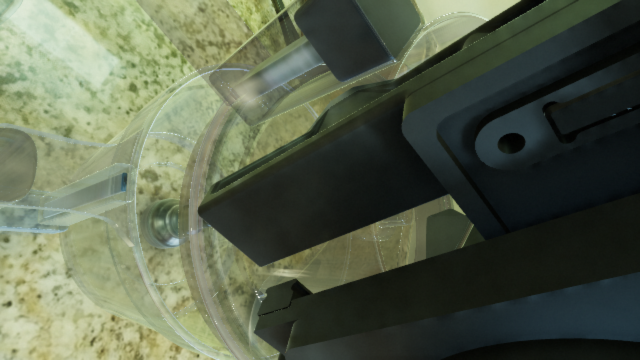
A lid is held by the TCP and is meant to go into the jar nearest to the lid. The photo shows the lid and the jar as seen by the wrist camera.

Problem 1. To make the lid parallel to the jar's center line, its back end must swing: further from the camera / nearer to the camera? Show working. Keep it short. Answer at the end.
If it were straight, the lid would be seen about 53° from end-on
It's seen about 41° from end-on
Its back end leans 53 - 41 = 12° nearer to the camera, so its leading end points further from the camera
=> Further
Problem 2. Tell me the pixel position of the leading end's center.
(324, 221)
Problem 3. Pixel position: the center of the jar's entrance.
(270, 206)
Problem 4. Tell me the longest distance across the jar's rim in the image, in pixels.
291 px
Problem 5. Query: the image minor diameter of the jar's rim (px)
210 px
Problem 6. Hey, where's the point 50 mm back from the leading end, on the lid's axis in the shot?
(383, 215)
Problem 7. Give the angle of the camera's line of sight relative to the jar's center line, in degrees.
46°
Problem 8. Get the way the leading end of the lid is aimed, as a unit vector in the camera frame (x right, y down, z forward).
[-0.64, 0.13, 0.76]
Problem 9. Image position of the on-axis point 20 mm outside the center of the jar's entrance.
(291, 203)
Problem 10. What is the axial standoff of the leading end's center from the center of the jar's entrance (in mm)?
46.6 mm
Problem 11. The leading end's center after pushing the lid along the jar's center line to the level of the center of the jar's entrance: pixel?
(271, 227)
